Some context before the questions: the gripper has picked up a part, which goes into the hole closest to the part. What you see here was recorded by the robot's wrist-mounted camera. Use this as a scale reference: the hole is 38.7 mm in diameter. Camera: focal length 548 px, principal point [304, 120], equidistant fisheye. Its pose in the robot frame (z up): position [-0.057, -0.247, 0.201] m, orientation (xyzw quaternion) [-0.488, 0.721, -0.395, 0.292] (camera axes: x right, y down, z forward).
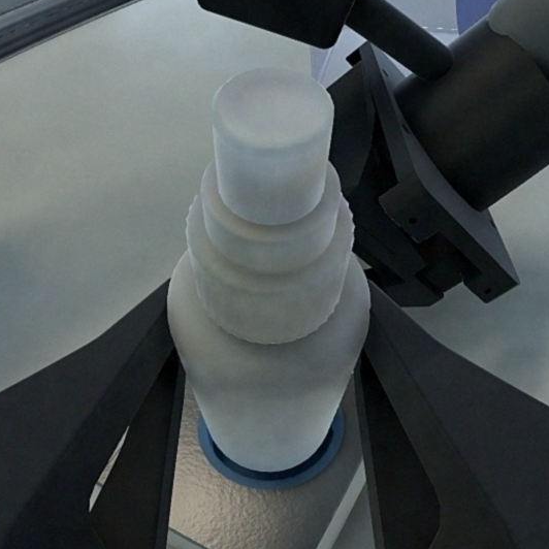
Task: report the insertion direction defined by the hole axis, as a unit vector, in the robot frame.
[0.00, 0.00, -1.00]
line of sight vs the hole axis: 28°

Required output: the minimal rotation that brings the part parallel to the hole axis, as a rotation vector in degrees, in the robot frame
[-1, 14, 0]
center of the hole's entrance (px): [270, 423]
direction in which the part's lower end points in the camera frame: [-0.06, 0.72, 0.69]

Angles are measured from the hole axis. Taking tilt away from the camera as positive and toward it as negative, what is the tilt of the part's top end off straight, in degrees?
-14°

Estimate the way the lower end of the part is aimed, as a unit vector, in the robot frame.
[0.24, 0.01, -0.97]

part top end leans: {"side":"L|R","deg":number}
{"side":"R","deg":3}

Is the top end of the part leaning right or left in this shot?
Right.
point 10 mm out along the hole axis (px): [267, 408]
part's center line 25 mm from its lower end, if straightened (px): [259, 370]
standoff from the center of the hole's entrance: 5.7 mm
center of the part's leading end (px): [268, 414]
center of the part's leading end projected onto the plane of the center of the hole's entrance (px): [269, 423]
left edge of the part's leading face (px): [207, 422]
